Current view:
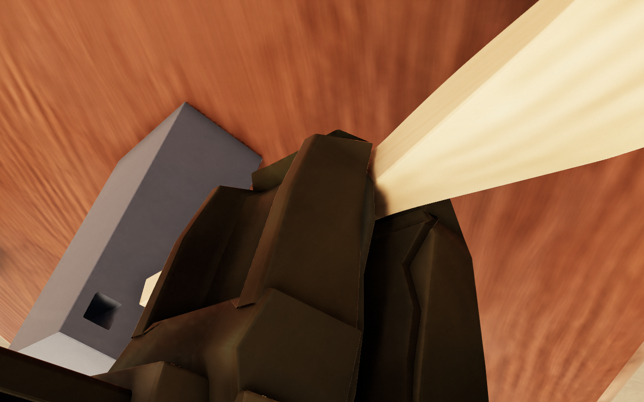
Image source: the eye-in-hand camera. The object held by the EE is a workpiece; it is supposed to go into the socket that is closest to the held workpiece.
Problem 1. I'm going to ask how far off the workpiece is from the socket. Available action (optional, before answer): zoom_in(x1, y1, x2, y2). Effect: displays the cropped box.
zoom_in(60, 220, 230, 390)
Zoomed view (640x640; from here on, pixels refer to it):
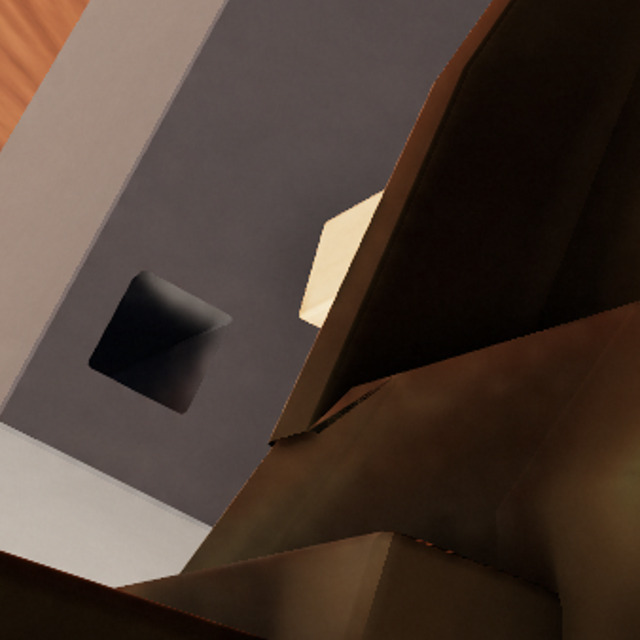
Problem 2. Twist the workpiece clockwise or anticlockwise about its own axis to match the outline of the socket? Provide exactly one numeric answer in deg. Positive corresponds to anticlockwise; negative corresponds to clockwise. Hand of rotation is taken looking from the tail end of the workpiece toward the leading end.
-9
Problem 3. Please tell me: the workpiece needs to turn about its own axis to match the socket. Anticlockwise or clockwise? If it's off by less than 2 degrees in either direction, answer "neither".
Clockwise
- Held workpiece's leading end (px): (359, 289)
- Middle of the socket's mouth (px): (161, 341)
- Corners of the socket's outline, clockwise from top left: (139, 266), (234, 317), (184, 416), (85, 365)
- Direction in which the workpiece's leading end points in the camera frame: [-0.64, 0.32, 0.70]
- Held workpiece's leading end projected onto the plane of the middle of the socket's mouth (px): (179, 369)
